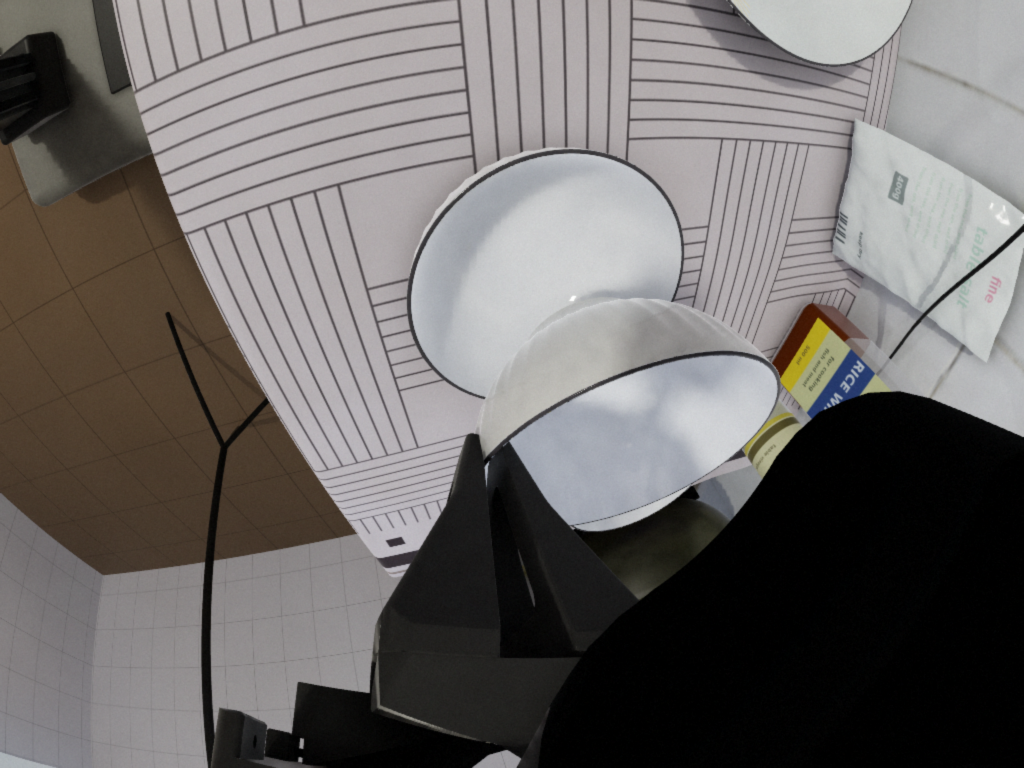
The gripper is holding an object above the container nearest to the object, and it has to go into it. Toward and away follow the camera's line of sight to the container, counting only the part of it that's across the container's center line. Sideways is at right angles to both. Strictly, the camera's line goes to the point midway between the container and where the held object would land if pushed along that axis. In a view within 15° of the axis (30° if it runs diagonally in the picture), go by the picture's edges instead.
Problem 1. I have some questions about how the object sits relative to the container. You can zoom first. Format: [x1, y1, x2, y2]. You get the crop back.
[170, 140, 750, 720]
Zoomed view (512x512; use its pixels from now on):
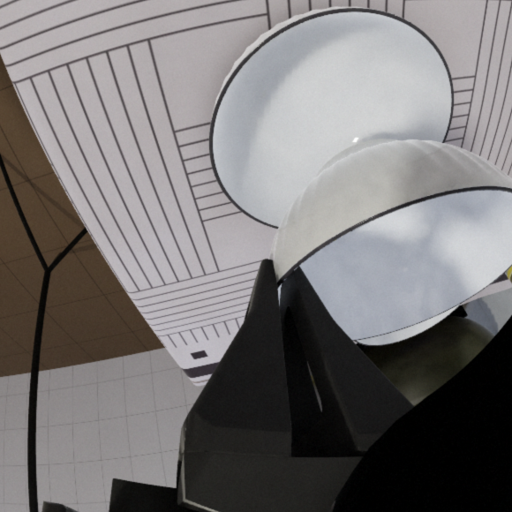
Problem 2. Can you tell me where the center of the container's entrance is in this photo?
[342, 137]
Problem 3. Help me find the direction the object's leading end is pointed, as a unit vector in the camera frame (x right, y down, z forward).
[-0.22, -0.78, 0.58]
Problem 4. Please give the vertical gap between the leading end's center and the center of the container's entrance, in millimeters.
7.7 mm
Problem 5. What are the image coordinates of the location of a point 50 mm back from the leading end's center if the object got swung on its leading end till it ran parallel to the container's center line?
[416, 261]
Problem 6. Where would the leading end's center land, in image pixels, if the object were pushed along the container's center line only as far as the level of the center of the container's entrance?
[361, 172]
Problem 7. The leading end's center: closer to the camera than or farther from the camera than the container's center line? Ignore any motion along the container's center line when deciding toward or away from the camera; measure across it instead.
farther
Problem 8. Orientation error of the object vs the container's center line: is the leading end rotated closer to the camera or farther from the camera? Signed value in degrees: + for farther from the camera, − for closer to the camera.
-6.2
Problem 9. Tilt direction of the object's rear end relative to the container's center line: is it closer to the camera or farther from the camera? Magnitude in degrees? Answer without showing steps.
farther, 6.2°
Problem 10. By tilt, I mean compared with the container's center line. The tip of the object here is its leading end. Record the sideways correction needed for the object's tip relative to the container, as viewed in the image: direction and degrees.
Left, 7.4°
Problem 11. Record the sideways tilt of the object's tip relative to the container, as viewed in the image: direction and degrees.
Right, 7.4°
